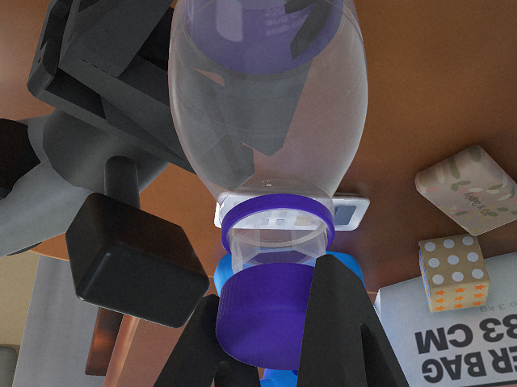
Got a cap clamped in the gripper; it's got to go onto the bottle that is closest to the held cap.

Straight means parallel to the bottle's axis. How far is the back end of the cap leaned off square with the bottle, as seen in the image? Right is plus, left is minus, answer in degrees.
-4°
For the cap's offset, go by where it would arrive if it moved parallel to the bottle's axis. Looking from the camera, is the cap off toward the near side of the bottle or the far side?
Near side
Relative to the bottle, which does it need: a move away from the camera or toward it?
away
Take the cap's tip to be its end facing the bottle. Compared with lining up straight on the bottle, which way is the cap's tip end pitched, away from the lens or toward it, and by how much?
Away from the lens, 5°
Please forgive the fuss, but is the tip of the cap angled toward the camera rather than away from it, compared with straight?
No
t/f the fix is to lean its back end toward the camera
false
